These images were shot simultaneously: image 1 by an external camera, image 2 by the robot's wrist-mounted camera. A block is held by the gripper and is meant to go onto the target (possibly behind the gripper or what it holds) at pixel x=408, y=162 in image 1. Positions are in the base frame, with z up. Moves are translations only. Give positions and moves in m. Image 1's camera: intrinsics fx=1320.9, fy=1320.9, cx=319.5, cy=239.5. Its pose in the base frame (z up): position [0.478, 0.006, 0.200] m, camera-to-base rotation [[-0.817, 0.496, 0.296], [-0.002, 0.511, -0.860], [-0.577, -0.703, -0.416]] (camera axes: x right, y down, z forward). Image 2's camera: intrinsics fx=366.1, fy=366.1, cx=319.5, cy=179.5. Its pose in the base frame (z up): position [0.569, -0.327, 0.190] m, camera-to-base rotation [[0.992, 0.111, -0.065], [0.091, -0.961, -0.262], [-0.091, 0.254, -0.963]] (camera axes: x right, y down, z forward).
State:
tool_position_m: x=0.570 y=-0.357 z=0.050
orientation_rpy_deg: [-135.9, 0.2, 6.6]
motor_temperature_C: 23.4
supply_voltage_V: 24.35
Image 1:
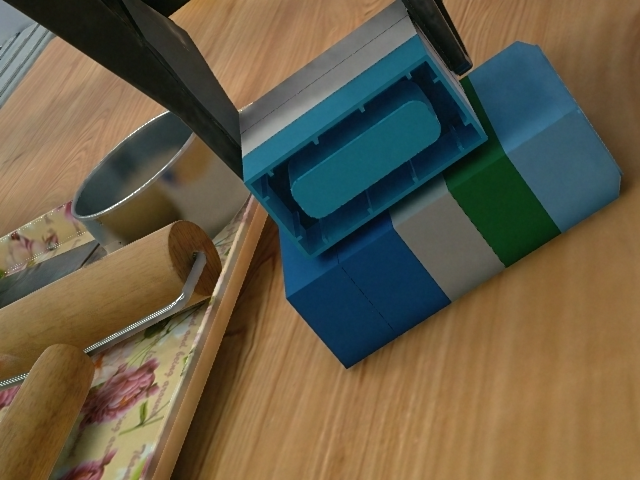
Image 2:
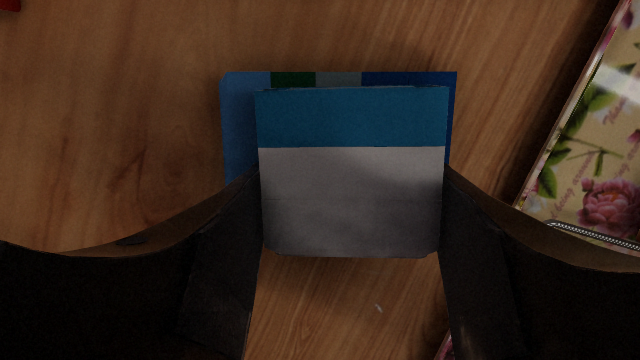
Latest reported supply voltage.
24.35 V
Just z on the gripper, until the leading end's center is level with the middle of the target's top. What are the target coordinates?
x=0.570 y=-0.357 z=0.047
